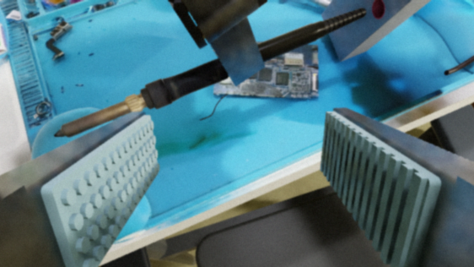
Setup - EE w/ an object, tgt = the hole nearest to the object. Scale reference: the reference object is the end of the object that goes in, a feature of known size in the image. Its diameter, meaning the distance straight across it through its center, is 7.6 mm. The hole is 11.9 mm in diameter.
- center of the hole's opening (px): (378, 9)
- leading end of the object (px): (364, 11)
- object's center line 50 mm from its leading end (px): (304, 35)
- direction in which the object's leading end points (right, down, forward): [0.90, -0.42, 0.13]
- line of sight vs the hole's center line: 50°
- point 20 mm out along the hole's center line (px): (354, 18)
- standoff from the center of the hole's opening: 0.006 m
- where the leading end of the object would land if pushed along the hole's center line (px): (371, 9)
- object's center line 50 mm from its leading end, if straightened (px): (304, 34)

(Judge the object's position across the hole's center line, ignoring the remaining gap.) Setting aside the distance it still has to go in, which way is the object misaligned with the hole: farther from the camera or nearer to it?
Farther

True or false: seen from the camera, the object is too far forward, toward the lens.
False

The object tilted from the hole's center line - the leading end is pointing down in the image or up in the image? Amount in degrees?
up, 1°

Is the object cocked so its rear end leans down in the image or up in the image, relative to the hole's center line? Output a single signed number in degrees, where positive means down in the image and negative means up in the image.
1

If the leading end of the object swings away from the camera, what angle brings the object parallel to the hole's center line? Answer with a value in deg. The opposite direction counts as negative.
0
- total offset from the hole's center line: 0.007 m
